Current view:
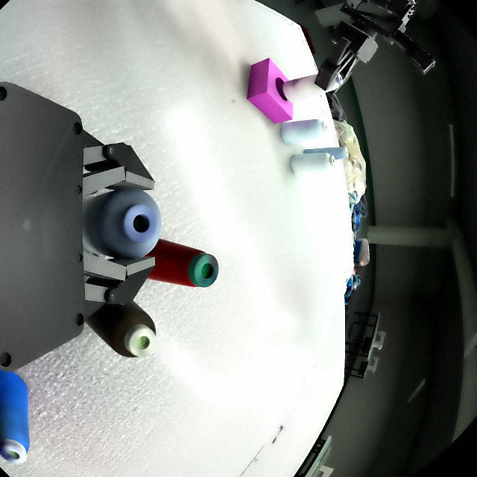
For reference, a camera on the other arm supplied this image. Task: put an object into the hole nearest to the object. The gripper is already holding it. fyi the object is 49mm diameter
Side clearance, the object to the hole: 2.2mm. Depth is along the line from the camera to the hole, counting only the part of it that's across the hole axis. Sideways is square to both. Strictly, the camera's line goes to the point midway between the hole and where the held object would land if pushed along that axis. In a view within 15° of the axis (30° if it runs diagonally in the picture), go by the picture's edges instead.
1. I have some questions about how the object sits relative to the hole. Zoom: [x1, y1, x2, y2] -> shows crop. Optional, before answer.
[270, 50, 380, 160]
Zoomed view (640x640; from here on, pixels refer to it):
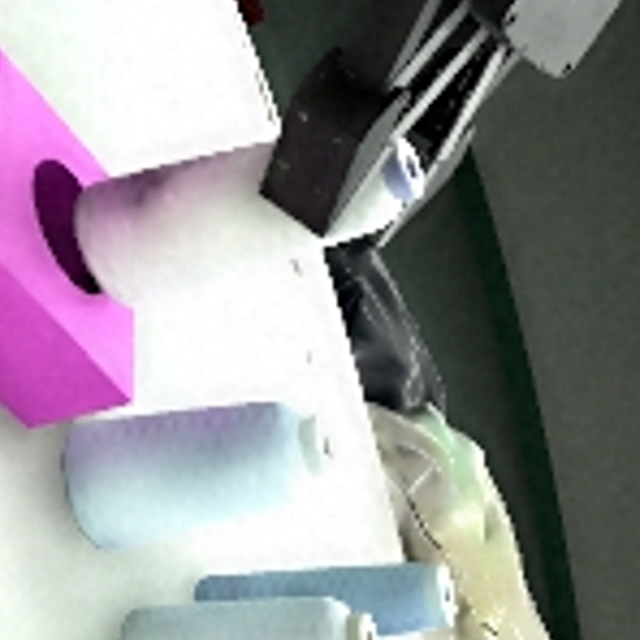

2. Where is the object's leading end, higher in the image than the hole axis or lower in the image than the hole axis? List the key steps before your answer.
Leading end at (113, 247), hole at (72, 226)
Gap along the axis ≈ 9.7 mm
Pushed straight in, it lands at (89, 254)
Its miss has a component of 31.6 px down in the image
Scale that way ≈ 2.71 px/mm
Offset = 31.6 / 2.71 = 11.7 mm
Final answer: Lower

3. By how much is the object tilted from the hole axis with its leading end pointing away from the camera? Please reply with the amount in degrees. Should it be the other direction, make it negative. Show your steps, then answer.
If it were straight, the object would be seen about 68° from end-on
It's seen about 61° from end-on
Its tail end leans 68 - 61 = 7° toward the camera, so its leading end points away from the camera
Final answer: +7

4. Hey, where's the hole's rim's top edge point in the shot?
(45, 158)

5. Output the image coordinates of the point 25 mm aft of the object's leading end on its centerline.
(172, 228)

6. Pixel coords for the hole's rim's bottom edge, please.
(98, 294)

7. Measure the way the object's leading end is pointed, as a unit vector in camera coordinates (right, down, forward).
[-0.68, -0.11, 0.73]

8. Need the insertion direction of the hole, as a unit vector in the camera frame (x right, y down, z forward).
[-0.77, -0.05, 0.64]
